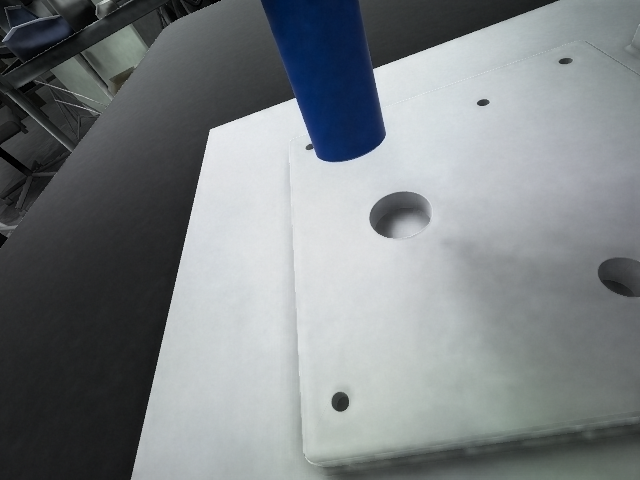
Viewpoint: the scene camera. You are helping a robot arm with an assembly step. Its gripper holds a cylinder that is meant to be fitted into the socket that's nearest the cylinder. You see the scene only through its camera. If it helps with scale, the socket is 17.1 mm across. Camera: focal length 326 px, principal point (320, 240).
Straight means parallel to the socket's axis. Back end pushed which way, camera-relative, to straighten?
Toward the camera.
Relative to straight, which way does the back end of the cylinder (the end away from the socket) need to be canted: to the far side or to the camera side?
Camera side
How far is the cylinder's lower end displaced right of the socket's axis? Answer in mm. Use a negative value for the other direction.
-8
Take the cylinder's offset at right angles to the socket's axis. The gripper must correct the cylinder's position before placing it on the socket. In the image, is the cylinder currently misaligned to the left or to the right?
To the left
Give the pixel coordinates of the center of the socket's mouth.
(399, 213)
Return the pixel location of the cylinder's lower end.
(350, 144)
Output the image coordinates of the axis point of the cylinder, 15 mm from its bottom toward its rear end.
(330, 74)
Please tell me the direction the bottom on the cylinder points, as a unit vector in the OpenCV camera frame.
[0.31, 0.73, 0.60]
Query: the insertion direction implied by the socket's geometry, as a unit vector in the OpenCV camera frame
[0.31, 0.58, 0.75]
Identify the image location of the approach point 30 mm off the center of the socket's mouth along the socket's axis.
(382, 123)
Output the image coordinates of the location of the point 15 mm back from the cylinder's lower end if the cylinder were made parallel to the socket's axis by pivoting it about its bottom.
(331, 80)
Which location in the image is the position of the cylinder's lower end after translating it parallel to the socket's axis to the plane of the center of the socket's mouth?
(373, 221)
